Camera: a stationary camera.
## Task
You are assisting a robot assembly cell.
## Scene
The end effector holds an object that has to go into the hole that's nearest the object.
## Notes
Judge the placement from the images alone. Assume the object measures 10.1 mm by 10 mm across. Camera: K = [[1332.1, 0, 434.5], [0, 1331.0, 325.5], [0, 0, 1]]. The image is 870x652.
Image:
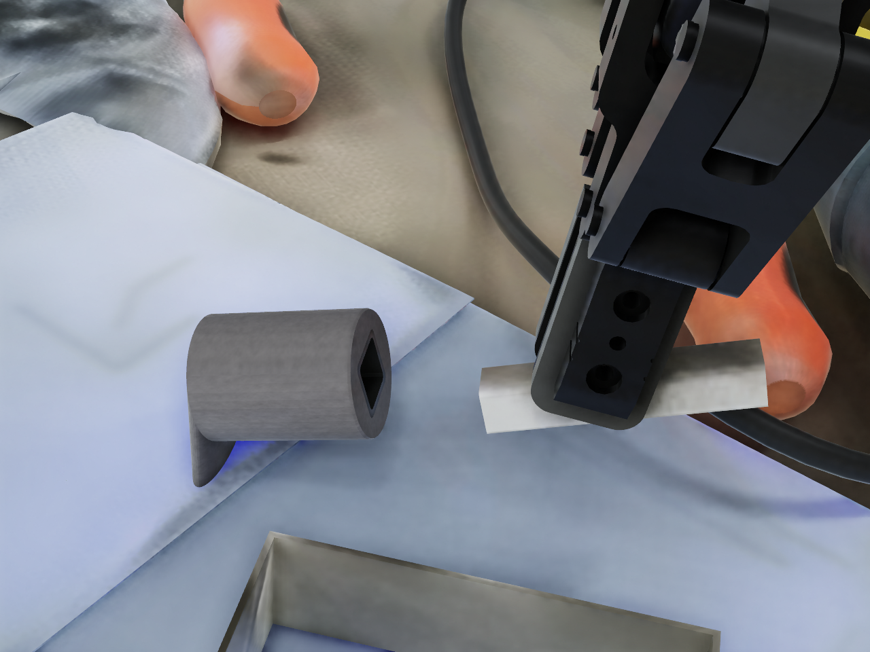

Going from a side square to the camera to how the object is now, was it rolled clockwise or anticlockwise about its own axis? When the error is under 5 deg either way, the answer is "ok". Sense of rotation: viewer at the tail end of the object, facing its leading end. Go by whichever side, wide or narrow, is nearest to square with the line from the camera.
anticlockwise
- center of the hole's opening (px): (371,373)
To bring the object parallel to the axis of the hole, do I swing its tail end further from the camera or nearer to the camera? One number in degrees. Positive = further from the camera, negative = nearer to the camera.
-4.9
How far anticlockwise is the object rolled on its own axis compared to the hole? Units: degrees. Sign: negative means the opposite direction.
-6.1
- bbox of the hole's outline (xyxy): [359, 335, 383, 412]
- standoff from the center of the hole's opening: 2.5 cm
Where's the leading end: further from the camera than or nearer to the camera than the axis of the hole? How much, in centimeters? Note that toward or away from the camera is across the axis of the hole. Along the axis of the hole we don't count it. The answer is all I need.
nearer, 0.5 cm
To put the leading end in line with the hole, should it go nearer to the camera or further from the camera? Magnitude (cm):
further, 0.5 cm
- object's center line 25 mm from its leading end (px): (610,387)
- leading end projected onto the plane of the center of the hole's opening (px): (364,402)
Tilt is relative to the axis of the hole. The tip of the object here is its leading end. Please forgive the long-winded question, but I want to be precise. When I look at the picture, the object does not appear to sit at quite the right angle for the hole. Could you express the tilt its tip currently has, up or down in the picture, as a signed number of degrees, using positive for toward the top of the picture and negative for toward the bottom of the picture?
-4.7°
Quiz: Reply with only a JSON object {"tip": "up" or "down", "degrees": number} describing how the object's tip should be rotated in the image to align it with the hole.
{"tip": "up", "degrees": 4.7}
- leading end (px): (484,400)
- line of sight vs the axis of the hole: 71.5 deg
